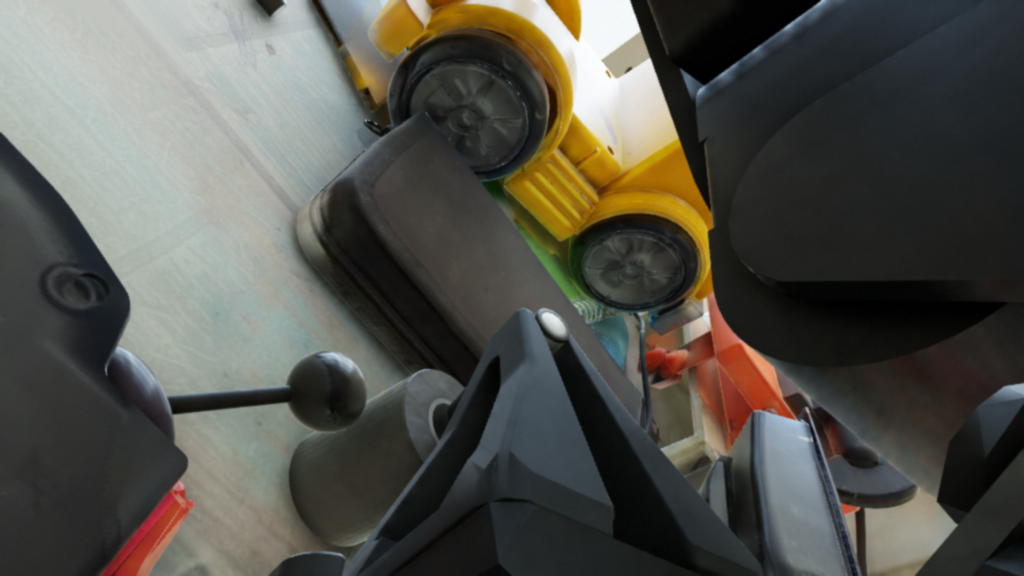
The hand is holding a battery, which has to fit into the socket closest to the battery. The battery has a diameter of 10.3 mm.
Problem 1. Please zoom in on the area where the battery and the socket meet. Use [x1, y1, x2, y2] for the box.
[410, 370, 520, 480]
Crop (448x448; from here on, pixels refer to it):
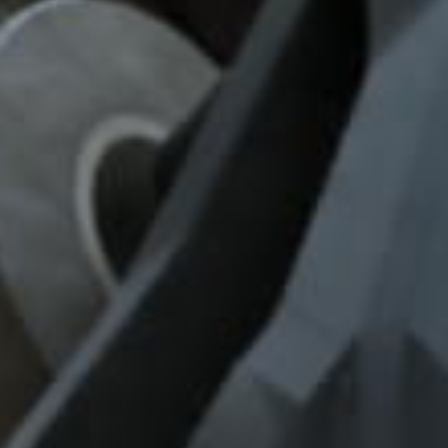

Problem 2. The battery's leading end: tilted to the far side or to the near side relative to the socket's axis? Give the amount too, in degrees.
9 degrees to the far side

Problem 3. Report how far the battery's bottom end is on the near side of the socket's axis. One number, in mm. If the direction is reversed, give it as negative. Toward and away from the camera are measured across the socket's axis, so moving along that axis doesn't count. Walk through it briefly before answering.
Leading end at (202, 207), socket at (166, 236)
Gap along the axis ≈ 1.1 mm
Pushed straight in, it lands at (189, 213)
Its miss has a component of 31.1 px to the far side
Scale that way ≈ 8.42 px/mm
Offset = 31.1 / 8.42 = 3.7 mm
Final answer: -3.7

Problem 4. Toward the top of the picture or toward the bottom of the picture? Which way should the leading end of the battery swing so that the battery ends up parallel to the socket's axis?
up
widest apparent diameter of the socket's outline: 217 px
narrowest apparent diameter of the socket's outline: 125 px
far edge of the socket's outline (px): (220, 208)
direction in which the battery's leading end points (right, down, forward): [-0.57, 0.64, 0.51]
